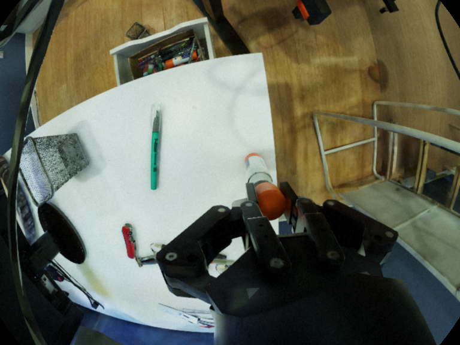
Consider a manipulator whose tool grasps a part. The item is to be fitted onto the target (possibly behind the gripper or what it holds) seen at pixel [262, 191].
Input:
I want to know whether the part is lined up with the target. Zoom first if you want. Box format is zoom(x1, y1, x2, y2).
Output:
zoom(220, 140, 320, 240)
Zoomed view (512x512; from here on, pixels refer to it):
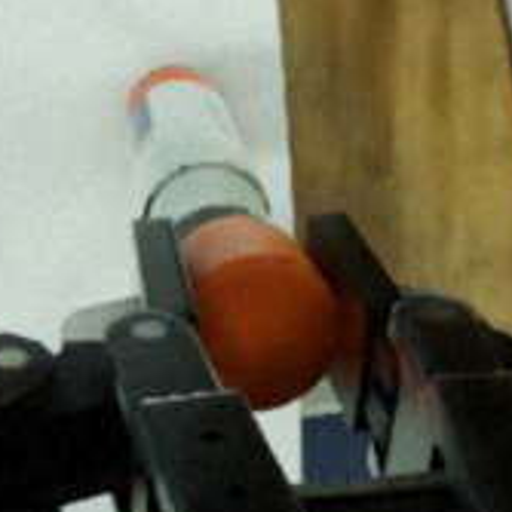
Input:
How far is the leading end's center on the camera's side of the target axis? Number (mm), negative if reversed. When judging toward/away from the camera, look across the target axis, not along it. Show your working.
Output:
Leading end at (235, 288), target at (218, 263)
Gap along the axis ≈ 6.7 mm
Pushed straight on, it lands at (230, 271)
Its miss has a component of 11.4 px farther from the camera
Scale that way ≈ 4.7 px/mm
Offset = 11.4 / 4.7 = 2.4 mm
So: -2.4
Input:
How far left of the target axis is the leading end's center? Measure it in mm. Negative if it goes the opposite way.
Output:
-1.6
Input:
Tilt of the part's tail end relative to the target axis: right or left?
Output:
right
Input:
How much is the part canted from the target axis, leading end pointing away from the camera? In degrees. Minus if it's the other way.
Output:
+9
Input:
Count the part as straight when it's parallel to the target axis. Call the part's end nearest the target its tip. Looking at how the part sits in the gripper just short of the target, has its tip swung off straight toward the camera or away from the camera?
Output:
Its tip has swung 9° away from the camera.
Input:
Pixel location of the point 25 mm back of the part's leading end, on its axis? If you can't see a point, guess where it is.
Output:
(260, 337)
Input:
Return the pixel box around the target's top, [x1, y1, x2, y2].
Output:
[155, 204, 281, 319]
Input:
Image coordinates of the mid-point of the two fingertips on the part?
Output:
(236, 267)
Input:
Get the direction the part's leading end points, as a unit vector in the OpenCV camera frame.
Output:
[0.03, -0.18, 0.98]
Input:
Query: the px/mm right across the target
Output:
5.3
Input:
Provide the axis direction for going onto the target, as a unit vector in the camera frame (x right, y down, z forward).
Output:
[0.03, -0.35, 0.94]
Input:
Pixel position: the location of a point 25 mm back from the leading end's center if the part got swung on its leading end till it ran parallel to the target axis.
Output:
(256, 360)
